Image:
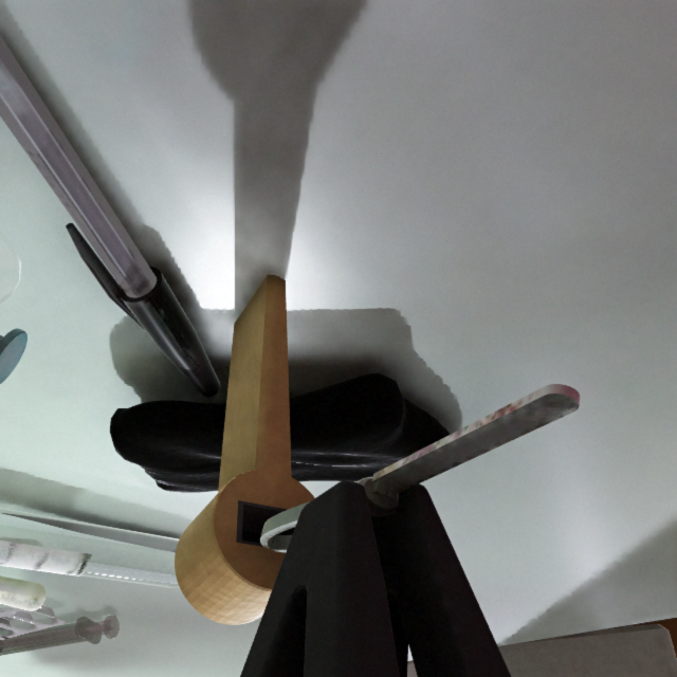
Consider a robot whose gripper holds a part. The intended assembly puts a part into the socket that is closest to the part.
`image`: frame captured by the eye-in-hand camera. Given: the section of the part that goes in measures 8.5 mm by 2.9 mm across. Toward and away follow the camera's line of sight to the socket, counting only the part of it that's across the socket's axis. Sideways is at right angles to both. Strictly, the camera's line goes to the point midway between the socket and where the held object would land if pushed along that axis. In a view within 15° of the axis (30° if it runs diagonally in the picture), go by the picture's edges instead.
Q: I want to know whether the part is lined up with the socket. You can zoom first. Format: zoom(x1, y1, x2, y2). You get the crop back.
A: zoom(210, 480, 360, 630)
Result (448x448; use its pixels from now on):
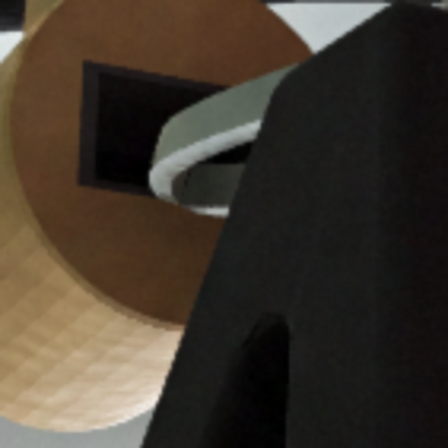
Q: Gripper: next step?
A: Tilt the part's rear end 6.3° toward the top of the picture and 8.1° to the far side, pivoting on its leading end. Turn it 12.2° counterclockwise, as seen from its rear end. Shift the part 2.0 mm toward the top of the picture and 5.9 mm to the far side. Then push it straight in.
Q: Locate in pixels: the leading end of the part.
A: x=185, y=183
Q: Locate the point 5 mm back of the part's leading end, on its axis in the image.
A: x=216, y=168
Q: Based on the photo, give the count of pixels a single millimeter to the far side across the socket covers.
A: 12.9
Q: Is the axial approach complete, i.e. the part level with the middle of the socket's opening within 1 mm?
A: No
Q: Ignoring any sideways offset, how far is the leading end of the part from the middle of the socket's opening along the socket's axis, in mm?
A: 5.8 mm
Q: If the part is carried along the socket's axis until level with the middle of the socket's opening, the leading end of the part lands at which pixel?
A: x=149, y=214
